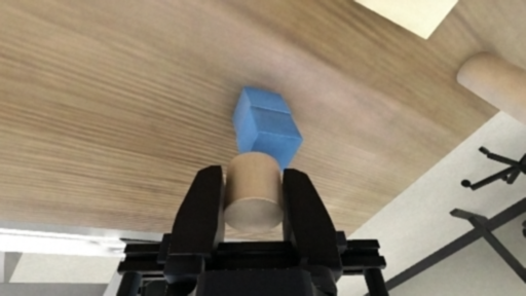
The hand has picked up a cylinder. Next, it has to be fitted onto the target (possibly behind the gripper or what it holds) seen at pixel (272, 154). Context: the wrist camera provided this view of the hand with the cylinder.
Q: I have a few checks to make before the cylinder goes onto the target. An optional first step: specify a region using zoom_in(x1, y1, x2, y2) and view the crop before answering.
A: zoom_in(150, 60, 350, 260)
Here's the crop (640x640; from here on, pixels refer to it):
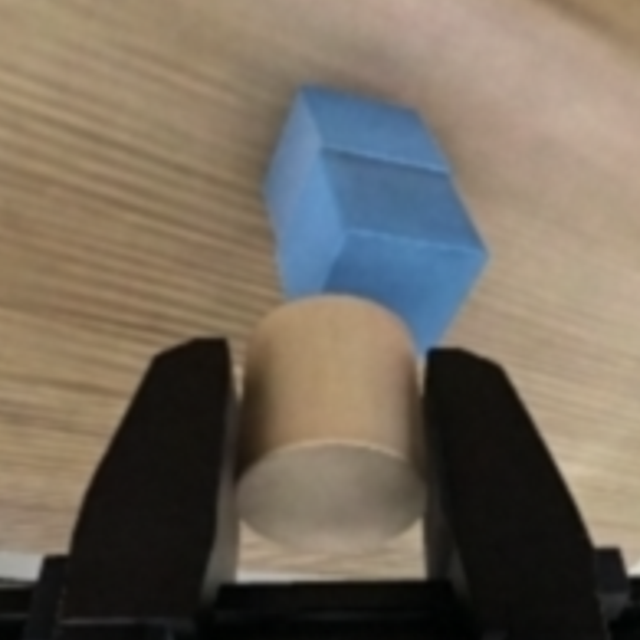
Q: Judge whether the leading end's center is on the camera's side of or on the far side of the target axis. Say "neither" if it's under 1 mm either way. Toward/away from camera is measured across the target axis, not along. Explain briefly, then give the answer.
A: Leading end at (331, 352), target at (392, 304)
Gap along the axis ≈ 11.7 mm
Pushed straight on, it lands at (318, 305)
Its miss has a component of 21.4 px towards the camera
Scale that way ≈ 3.8 px/mm
Offset = 21.4 / 3.8 = 5.6 mm
So: Camera's side
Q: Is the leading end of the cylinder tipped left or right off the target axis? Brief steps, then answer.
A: Leading end at (331, 352)
20 mm back along its center line: (331, 449)
If it were straight, that would be at (357, 446)
The difference has a component of 25.5 px left
At about 6.54 px/mm, that's 25.5 / 6.54 = 3.9 mm
Its tail end leans asin(3.9 / 20) = 11° that way, so its leading end points right
So: Right
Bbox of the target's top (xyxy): [293, 232, 494, 363]
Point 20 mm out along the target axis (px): (422, 385)
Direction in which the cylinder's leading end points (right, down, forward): [-0.03, -0.68, 0.73]
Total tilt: 12 degrees
